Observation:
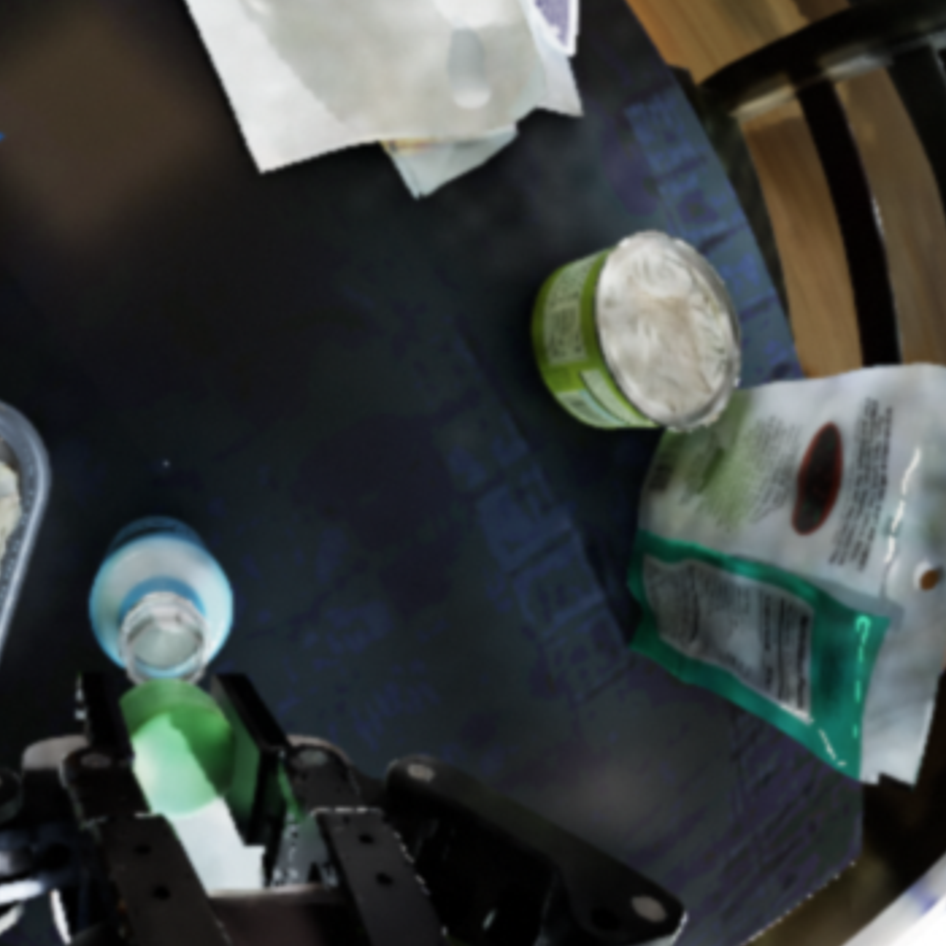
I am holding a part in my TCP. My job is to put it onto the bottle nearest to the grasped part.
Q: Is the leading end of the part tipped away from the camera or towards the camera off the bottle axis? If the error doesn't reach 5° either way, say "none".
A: none
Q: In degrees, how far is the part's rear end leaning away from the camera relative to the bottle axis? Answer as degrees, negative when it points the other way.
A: 2
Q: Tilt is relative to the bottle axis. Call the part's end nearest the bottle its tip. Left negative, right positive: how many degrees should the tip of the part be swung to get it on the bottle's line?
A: 9°
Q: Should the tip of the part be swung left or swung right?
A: It should be swung right.
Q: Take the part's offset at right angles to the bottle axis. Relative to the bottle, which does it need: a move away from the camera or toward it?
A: toward
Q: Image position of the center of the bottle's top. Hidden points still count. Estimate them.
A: (165, 660)
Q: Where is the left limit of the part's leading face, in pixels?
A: (106, 738)
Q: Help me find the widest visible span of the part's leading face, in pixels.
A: 114 px
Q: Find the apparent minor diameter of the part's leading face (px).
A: 104 px
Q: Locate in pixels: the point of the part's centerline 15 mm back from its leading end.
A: (176, 758)
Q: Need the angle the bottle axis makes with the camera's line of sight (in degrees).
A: 15°
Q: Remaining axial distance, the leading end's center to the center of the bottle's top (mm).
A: Hard to tell from nearly end-on: probably 18 to 39 mm. A side view would settle it.
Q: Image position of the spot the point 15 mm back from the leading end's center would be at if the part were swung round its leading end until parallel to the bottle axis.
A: (164, 757)
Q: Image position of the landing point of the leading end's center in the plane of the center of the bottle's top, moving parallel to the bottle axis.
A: (161, 692)
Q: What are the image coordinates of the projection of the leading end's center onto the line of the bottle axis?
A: (168, 695)
